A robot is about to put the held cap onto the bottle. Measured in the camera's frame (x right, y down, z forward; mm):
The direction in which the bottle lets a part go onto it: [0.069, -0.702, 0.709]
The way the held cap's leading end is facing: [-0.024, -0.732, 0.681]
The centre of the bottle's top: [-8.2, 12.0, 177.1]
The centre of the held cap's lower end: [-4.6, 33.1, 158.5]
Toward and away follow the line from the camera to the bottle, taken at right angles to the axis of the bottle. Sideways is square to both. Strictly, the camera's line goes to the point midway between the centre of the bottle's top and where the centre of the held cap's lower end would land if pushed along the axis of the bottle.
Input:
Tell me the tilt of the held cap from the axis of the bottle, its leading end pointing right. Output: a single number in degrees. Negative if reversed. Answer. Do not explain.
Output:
-6
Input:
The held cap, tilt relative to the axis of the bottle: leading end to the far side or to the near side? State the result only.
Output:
near side
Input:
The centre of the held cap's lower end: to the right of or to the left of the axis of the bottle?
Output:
right
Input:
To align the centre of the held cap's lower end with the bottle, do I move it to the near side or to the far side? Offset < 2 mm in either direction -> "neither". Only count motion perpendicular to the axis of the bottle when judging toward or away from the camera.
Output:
neither
